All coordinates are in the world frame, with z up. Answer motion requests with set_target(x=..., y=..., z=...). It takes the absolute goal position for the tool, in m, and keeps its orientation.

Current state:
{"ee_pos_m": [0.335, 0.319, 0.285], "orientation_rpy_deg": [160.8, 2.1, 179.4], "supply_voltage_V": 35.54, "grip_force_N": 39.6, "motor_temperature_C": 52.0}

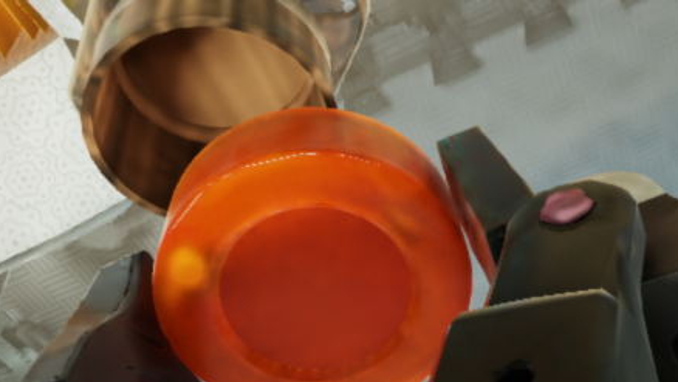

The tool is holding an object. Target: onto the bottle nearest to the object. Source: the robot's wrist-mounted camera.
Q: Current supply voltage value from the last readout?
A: 35.54 V
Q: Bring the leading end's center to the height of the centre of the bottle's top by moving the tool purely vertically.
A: set_target(x=0.335, y=0.319, z=0.275)
